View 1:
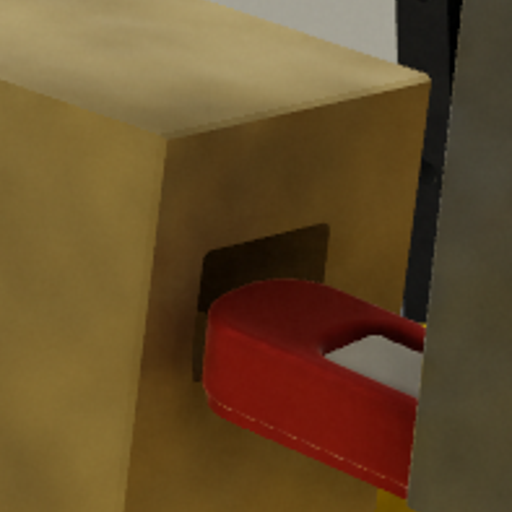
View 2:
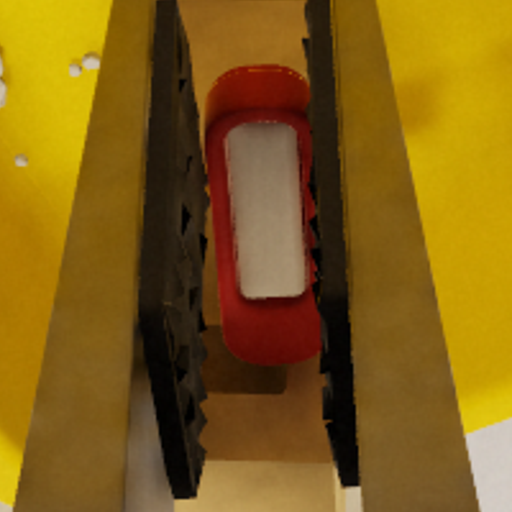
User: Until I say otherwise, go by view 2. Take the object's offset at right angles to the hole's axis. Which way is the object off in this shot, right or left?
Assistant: It's off to the right.

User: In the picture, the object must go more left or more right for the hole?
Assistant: More left

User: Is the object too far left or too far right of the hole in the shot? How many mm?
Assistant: Right, 6 mm

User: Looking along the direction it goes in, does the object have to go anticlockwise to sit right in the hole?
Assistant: No

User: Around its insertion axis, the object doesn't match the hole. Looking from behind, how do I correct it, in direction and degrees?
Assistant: Clockwise by 7°

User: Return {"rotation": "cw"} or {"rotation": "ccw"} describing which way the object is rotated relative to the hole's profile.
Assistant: {"rotation": "ccw"}

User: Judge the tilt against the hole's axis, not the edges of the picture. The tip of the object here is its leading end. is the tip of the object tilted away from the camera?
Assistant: no

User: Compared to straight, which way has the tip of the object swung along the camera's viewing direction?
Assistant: Toward the camera
